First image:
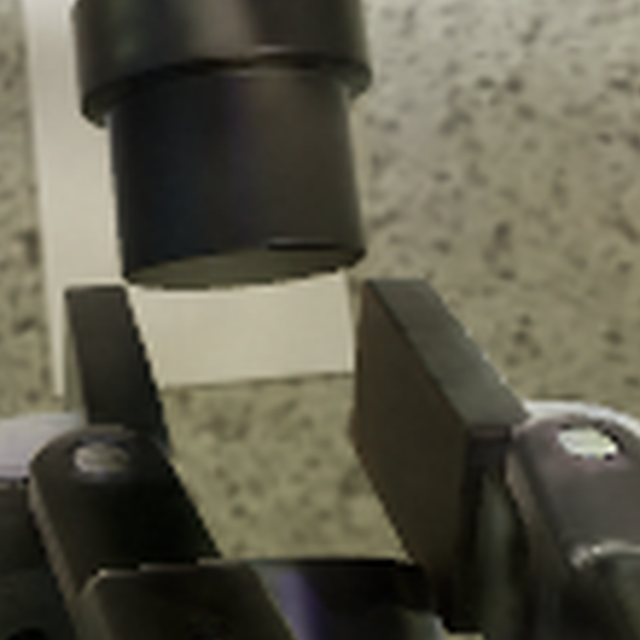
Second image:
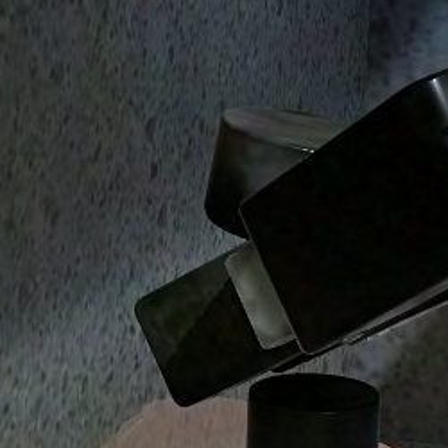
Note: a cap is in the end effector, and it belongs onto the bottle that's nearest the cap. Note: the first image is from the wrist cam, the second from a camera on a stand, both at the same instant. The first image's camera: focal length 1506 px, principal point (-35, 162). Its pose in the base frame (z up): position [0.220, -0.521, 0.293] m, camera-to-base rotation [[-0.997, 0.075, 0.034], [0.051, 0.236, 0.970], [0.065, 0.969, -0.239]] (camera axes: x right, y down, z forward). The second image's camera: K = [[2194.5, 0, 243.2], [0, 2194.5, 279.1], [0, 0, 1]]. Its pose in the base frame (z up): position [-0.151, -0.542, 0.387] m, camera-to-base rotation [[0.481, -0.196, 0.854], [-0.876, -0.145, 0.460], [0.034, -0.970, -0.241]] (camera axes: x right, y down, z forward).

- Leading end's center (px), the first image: (278, 576)
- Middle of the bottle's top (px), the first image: (243, 271)
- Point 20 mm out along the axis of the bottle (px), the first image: (265, 473)
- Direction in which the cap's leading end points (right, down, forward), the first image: [-0.02, -0.92, 0.39]
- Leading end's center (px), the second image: (283, 228)
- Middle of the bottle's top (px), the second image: (314, 390)
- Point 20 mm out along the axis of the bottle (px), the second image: (319, 286)
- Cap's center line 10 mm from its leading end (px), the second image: (294, 176)
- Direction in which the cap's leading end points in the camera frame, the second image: [-0.19, 0.94, 0.28]
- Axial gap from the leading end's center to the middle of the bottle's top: 30 mm
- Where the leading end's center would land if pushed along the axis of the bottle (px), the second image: (276, 385)
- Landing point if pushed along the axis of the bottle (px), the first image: (245, 282)
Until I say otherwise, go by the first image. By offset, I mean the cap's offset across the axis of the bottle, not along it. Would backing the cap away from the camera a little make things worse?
Yes
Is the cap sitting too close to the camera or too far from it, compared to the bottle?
Too far
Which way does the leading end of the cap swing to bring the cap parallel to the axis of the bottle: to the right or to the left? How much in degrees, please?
1 deg left
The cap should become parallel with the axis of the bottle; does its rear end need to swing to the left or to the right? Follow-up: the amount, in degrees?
1 deg right
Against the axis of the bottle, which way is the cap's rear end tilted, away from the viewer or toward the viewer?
Toward
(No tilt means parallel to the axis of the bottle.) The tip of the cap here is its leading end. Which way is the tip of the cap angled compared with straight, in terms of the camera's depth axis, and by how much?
Away from the camera, 10°
